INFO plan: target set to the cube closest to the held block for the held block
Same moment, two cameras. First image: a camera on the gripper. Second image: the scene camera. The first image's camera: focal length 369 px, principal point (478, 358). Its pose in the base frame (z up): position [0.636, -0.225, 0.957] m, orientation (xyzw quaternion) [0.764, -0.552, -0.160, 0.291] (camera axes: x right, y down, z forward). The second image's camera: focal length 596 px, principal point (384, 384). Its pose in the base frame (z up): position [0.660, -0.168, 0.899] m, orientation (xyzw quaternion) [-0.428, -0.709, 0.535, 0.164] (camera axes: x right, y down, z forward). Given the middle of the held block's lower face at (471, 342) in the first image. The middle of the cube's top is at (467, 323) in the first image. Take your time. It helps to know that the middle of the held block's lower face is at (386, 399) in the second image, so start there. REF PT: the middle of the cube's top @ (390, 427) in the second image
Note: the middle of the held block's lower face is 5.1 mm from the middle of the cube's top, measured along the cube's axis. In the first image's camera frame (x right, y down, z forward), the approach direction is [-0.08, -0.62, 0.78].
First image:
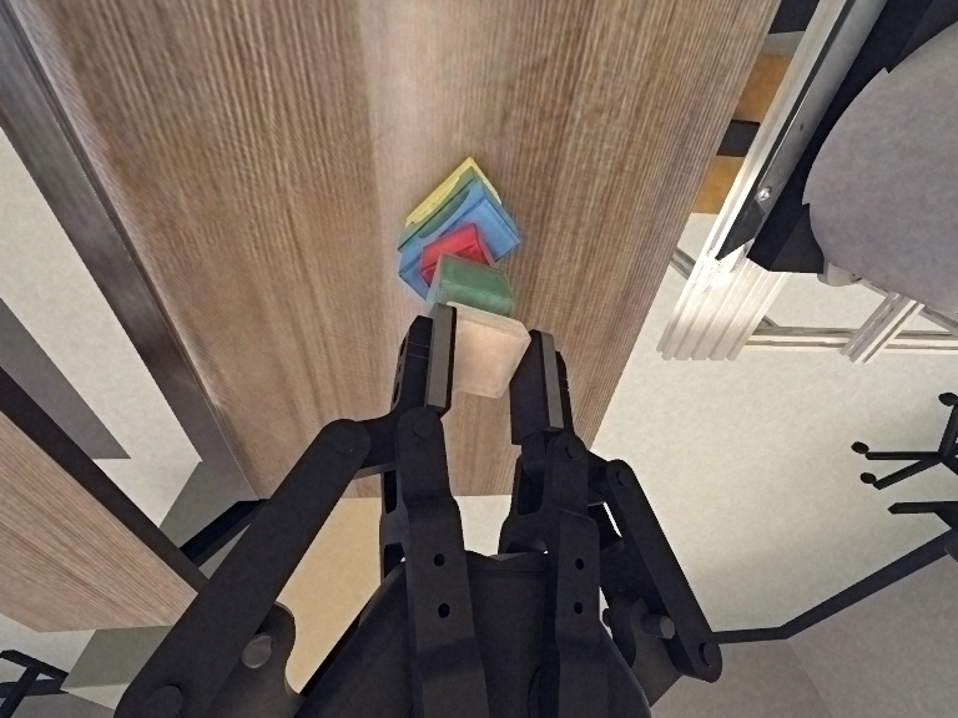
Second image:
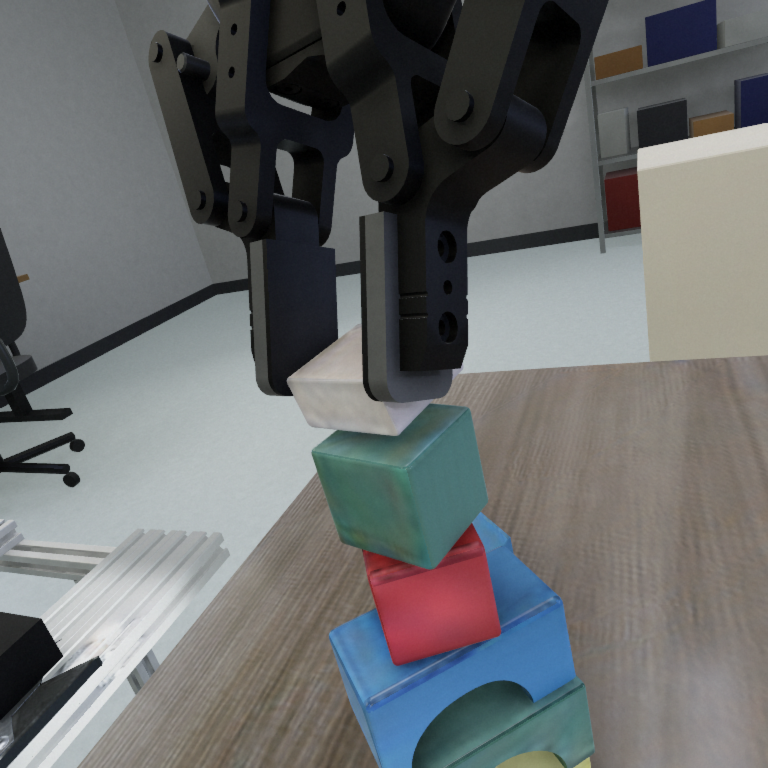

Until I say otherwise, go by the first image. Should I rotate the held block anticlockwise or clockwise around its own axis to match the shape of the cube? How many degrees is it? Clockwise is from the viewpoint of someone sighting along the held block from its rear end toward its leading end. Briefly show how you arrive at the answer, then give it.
Across its leading end, its midline runs from (434, 332) to (506, 351)
Matched to the cube, that would run from (433, 334) to (507, 349)
So it's rolled about 3° clockwise
Answer: 3 deg anticlockwise

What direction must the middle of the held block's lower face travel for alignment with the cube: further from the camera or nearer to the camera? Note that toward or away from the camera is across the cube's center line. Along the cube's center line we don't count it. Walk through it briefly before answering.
The first image: leading end at (471, 342), cube at (467, 323)
The second image: leading end at (386, 399), cube at (390, 427)
Let g be the gap along the axis, d the offset away from the first image's camera, and s the offset to the right in the first image
s ≈ 0.9 mm
In the first image it looks 7.4 mm out along the axis: 0.55 g + 0.84 d = 7.4
In the second image it looks 7.0 mm out along the axis: 0.9 g + 0.42 d + 0.14 s = 7.0
Solving: g = 5.1 mm, d = 5.5 mm
Answer: nearer

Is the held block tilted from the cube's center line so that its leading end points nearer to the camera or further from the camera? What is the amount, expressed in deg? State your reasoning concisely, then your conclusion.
If it were straight, the held block would be seen about 36° from end-on
It's seen about 32° from end-on
Its rear end leans 36 - 32 = 4° nearer to the camera, so its leading end points further from the camera
Answer: 4 deg further

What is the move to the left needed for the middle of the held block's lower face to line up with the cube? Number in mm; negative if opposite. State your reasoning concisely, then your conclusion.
Leading end at (471, 342), cube at (467, 323)
Gap along the axis ≈ 5.1 mm
Pushed straight on, it lands at (471, 334)
Its miss has a component of 2.3 px to the right
Scale that way ≈ 2.51 px/mm
Offset = 2.3 / 2.51 = 0.9 mm
Answer: +0.9

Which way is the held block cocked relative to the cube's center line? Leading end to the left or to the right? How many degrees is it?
7 deg left

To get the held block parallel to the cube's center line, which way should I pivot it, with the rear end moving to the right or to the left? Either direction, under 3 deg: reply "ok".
left

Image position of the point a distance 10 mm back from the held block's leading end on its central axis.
(476, 355)

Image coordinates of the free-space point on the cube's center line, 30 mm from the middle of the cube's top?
(472, 373)

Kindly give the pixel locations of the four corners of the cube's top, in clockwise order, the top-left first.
(440, 280), (517, 302), (490, 360), (420, 343)

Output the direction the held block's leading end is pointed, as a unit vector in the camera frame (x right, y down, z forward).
[-0.19, -0.54, 0.82]

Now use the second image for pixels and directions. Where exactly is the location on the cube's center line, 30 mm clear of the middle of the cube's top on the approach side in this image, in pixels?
(360, 311)

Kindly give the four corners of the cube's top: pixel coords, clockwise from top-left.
(305, 450), (377, 395), (473, 404), (406, 468)

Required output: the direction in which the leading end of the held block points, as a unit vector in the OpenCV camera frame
[0.35, 0.84, 0.41]

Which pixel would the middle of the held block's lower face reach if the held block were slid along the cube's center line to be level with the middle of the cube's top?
(391, 417)

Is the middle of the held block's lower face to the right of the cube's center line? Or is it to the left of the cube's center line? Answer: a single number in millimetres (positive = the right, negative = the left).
+0.9

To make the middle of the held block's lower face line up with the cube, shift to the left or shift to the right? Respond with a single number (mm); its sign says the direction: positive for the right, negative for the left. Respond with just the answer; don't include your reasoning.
-0.9
